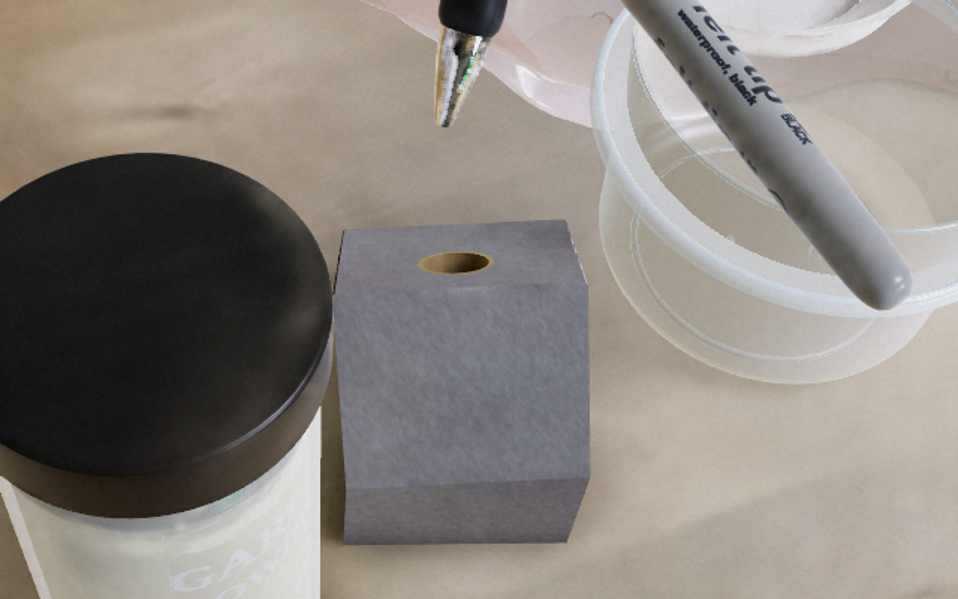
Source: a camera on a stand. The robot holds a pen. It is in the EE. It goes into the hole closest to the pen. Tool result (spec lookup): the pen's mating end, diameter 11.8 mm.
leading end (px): (442, 125)
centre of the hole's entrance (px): (455, 262)
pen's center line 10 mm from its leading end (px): (456, 72)
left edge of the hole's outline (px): (422, 264)
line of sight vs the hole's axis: 72°
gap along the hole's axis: 25 mm
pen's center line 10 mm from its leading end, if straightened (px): (440, 70)
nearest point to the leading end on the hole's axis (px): (450, 128)
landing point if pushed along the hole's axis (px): (448, 258)
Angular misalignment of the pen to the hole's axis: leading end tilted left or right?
left
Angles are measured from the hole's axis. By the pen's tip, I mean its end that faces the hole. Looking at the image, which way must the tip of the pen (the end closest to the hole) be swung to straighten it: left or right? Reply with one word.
right
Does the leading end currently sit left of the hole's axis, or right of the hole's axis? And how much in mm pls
left, 1 mm
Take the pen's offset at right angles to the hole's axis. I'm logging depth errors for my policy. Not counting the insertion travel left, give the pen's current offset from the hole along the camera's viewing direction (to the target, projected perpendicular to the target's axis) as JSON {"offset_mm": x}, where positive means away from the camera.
{"offset_mm": 3}
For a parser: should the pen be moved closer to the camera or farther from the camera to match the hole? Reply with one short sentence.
It should be moved closer to the camera.
